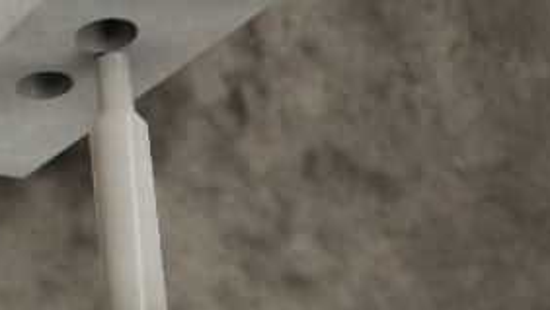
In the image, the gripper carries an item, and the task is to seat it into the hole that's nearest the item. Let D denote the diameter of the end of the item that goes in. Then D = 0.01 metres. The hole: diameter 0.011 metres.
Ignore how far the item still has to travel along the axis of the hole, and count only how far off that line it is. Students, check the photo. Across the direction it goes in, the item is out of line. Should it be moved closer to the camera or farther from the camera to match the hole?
Closer
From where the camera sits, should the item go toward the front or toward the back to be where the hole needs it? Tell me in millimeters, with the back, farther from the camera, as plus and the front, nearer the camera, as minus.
-6.2 mm
